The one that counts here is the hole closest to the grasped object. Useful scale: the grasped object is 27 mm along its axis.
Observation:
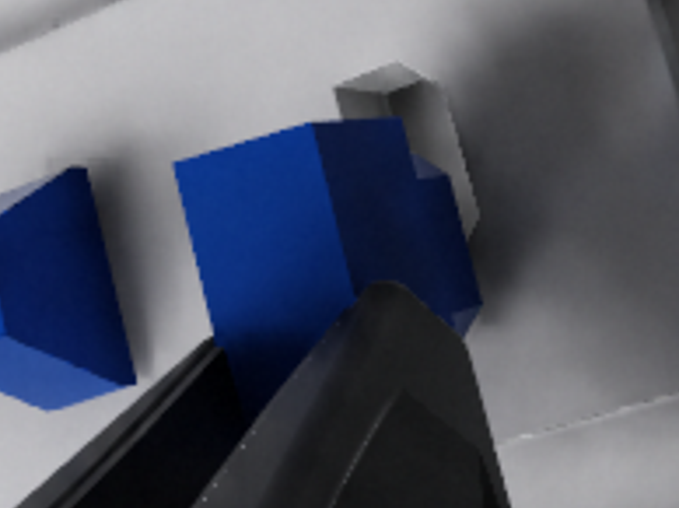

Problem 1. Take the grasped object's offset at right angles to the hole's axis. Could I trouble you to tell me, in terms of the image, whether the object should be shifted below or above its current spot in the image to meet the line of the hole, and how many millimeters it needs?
Above, 7.0 mm

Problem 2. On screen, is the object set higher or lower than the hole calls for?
lower

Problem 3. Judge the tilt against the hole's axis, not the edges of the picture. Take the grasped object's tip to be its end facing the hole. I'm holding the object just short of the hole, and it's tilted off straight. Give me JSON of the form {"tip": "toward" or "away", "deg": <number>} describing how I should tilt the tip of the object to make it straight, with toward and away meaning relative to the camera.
{"tip": "toward", "deg": 3}

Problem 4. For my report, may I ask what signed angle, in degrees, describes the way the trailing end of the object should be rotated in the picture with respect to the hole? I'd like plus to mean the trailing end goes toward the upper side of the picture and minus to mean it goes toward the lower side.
+4°

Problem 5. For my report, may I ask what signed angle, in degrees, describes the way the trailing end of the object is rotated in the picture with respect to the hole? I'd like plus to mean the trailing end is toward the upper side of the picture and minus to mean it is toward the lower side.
-4°

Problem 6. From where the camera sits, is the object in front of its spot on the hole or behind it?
in front
